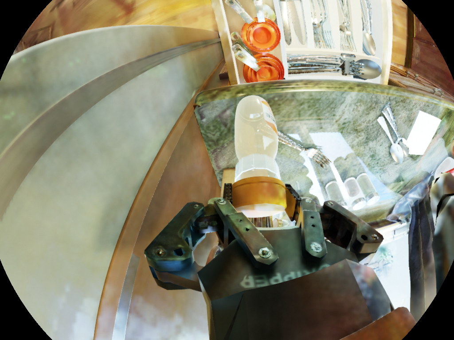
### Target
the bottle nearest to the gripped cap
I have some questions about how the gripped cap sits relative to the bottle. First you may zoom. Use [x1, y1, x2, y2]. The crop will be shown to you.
[200, 140, 300, 240]
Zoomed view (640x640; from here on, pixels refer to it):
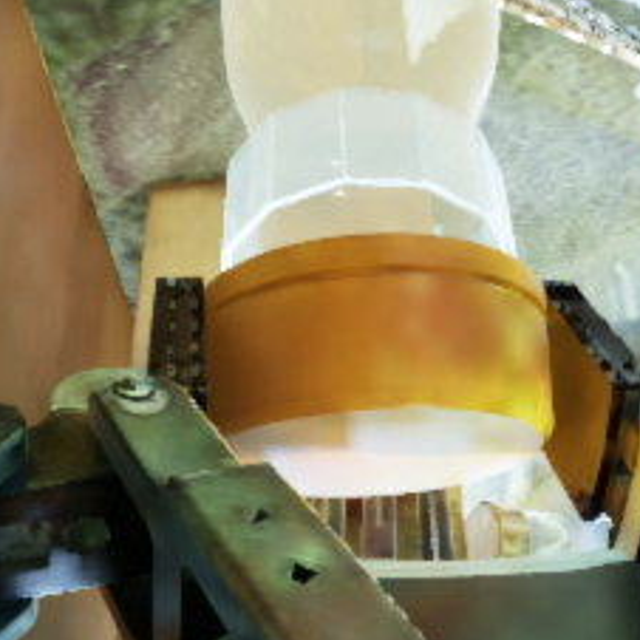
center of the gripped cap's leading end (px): (368, 309)
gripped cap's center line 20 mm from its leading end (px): (374, 434)
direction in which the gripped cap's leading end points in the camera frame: [0.03, -0.87, 0.49]
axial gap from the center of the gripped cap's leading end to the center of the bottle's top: 7 mm
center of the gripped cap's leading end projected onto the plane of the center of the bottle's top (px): (366, 274)
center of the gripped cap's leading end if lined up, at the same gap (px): (369, 319)
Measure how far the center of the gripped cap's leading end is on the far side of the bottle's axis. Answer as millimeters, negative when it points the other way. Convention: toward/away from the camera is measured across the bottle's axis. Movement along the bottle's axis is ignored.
-3
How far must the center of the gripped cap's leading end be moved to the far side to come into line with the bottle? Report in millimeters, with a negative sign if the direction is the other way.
3
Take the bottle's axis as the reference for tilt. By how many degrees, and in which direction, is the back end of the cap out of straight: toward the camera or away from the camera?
16°, away from the camera
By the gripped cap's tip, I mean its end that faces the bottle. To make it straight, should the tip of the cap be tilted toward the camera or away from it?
The tip should be tilted 16° away from the camera.
